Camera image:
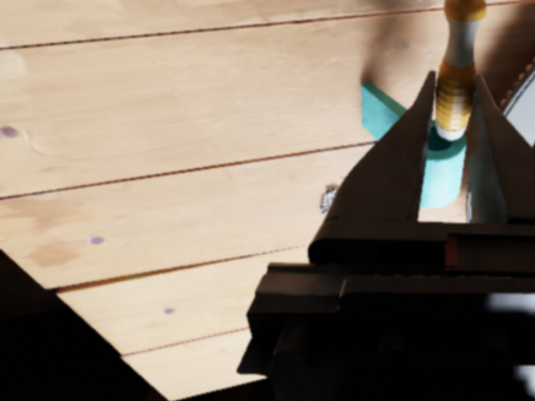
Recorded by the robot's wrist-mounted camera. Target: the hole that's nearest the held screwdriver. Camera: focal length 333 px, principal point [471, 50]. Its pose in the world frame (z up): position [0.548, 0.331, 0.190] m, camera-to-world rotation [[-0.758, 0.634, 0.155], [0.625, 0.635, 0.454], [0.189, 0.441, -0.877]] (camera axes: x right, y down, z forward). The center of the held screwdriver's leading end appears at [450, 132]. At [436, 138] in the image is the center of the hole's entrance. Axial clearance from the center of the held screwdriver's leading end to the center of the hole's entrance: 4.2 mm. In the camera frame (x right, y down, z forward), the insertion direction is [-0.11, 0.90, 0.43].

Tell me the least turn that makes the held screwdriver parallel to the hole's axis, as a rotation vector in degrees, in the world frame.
[7, -7, -2]
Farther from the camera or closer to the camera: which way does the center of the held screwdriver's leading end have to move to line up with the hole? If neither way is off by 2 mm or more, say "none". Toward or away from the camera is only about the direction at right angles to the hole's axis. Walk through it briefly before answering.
Leading end at [450, 132], hole at [436, 138]
Gap along the axis ≈ 4.2 mm
Pushed straight in, it lands at [449, 138]
Its miss has a component of 0.8 px farther from the camera
Scale that way ≈ 1.3 px/mm
Offset = 0.8 / 1.3 = 0.6 mm
=> none
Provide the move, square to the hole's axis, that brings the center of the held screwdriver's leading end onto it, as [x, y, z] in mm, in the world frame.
[4.7, -4.9, -0.6]
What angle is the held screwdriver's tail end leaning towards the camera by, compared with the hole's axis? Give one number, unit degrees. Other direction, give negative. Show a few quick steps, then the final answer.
If it were straight, the held screwdriver would be seen about 51° from end-on
It's seen about 40° from end-on
Its tail end leans 51 - 40 = 11° closer to the camera, so its leading end points farther from the camera
=> 11
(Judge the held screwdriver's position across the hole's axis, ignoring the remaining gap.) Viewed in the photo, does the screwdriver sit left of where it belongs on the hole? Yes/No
No
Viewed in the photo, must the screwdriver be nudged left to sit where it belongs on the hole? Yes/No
Yes
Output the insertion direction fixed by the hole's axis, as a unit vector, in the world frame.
[0.72, 0.69, 0.00]
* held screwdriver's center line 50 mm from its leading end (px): [459, 53]
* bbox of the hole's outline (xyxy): [418, 126, 454, 150]
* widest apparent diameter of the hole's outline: 36 px
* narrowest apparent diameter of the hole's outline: 24 px
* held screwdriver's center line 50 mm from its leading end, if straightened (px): [459, 43]
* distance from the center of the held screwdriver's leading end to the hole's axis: 6.8 mm
